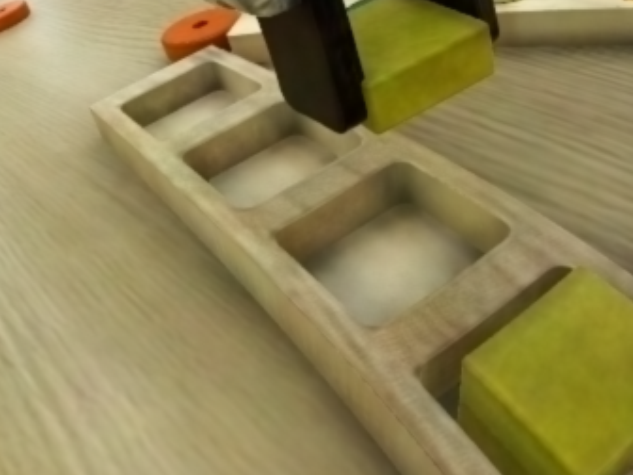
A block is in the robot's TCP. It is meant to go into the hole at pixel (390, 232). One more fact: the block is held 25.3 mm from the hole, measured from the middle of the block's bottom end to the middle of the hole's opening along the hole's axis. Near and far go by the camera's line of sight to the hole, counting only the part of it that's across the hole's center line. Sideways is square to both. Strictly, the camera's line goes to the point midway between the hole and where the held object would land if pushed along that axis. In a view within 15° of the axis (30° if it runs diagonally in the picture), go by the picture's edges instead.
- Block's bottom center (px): [394, 79]
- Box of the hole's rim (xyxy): [268, 156, 518, 332]
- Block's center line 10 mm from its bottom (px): [385, 33]
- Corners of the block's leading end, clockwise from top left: [298, 85], [407, 32], [498, 74], [377, 139]
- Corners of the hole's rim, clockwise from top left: [268, 235], [400, 156], [518, 229], [370, 332]
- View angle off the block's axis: 63 degrees
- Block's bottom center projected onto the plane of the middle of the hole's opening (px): [410, 183]

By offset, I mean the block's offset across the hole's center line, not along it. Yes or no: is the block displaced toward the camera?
No

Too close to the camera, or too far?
Too far.

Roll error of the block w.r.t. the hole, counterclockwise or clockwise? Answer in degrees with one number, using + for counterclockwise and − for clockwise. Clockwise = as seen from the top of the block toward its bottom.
-6

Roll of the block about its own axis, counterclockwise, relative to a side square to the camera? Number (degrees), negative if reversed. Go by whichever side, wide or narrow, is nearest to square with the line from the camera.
31

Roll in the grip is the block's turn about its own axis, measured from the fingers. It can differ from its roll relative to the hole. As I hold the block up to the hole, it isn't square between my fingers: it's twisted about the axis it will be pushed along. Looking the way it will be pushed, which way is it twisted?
Clockwise

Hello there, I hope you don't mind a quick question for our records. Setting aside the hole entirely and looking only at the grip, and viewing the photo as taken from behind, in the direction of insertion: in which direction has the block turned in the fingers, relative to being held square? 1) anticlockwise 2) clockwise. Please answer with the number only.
2

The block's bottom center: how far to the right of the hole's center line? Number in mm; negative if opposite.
5.9
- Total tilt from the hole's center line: 1 degree
